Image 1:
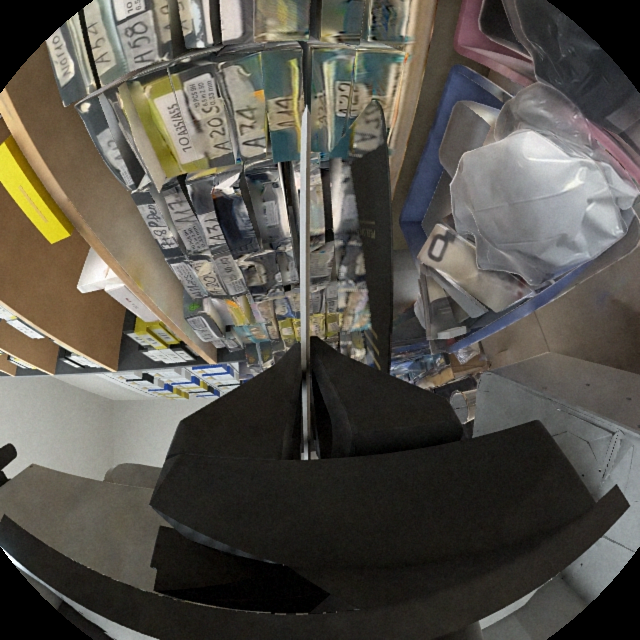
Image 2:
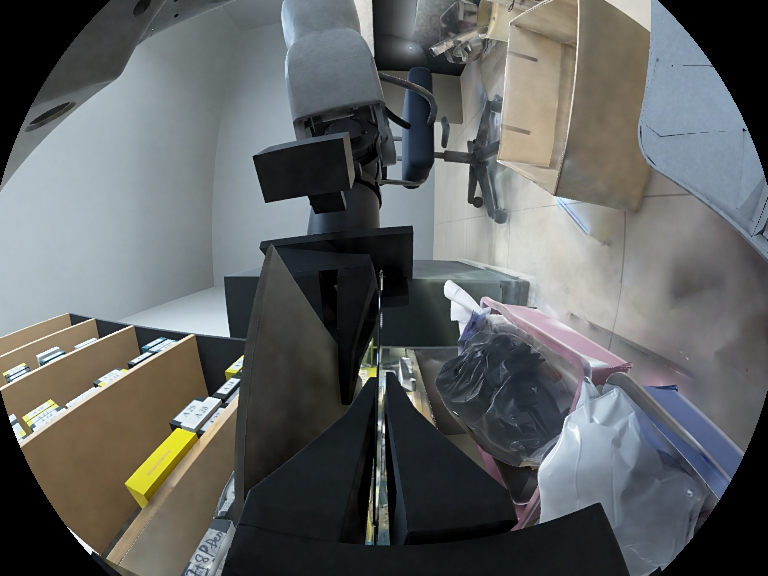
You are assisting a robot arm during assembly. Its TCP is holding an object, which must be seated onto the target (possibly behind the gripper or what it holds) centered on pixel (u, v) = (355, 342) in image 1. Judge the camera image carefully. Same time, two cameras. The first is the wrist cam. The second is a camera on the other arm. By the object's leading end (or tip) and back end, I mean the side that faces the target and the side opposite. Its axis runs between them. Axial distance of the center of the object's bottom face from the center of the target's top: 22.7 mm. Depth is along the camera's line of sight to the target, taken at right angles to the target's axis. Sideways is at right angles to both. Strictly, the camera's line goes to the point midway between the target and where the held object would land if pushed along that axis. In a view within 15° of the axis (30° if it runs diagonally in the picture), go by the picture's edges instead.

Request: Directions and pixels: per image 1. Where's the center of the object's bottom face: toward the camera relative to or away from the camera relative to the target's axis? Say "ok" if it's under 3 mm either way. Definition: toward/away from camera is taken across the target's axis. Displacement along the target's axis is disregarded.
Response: Away

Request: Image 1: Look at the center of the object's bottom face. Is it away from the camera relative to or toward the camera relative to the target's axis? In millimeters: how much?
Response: Away, 7.2 mm

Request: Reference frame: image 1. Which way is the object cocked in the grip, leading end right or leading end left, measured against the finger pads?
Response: Right

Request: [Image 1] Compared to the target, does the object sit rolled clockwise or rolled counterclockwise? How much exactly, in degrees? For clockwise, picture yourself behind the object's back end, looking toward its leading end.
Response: 0°

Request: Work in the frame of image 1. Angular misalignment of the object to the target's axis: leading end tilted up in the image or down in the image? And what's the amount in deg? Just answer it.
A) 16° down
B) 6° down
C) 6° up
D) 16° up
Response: B

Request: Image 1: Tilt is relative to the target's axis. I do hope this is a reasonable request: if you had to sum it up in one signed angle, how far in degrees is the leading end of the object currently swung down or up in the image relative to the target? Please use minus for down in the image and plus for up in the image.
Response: -6°

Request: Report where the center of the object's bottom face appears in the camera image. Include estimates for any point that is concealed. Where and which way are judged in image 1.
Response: (307, 360)

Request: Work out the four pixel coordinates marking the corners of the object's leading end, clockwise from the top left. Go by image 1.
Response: (313, 108), (312, 532), (307, 432), (306, 166)

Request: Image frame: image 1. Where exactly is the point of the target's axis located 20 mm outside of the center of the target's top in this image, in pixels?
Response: (312, 347)

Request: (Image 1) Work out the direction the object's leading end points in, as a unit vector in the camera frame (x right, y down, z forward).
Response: [1.00, -0.01, 0.07]

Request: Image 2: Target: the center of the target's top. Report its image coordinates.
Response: (379, 415)

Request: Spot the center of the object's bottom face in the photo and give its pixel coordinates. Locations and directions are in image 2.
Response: (338, 418)

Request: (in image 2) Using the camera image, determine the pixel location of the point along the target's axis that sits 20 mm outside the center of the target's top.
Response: (345, 413)

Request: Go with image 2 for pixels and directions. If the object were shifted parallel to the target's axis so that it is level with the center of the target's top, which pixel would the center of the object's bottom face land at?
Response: (378, 419)

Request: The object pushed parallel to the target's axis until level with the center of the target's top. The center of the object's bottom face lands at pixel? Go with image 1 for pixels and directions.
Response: (354, 354)
